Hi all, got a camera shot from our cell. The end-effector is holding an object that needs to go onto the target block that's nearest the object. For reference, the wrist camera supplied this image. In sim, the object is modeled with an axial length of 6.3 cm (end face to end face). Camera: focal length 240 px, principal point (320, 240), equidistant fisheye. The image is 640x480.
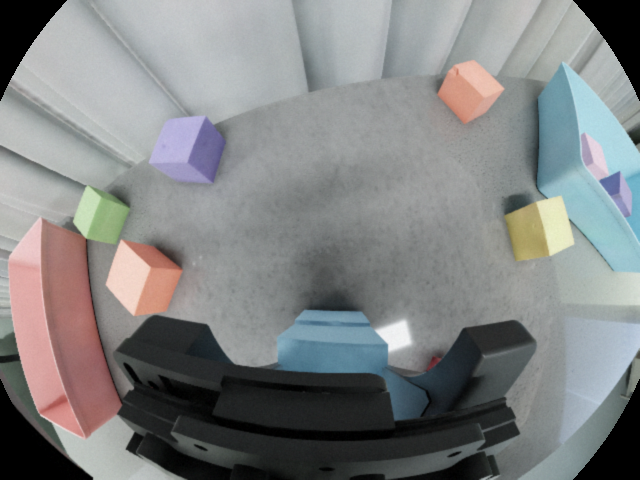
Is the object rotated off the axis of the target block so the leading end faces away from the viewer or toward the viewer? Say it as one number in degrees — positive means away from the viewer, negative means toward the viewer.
4

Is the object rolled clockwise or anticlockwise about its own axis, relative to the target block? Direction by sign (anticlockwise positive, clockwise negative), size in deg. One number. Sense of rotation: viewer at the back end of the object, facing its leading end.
0

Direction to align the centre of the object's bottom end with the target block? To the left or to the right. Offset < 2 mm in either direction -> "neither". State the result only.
neither

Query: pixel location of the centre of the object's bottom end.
(331, 361)

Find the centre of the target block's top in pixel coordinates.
(331, 359)

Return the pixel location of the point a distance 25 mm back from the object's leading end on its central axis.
(330, 371)

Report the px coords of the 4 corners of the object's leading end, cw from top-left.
(293, 324), (371, 326), (367, 395), (292, 392)

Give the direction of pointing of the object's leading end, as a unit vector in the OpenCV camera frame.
[0.06, 0.22, 0.97]

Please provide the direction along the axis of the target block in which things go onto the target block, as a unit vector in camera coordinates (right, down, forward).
[0.06, 0.15, 0.99]

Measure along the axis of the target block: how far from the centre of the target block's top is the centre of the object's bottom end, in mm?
3 mm

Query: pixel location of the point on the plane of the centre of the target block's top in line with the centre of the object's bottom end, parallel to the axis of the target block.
(331, 360)
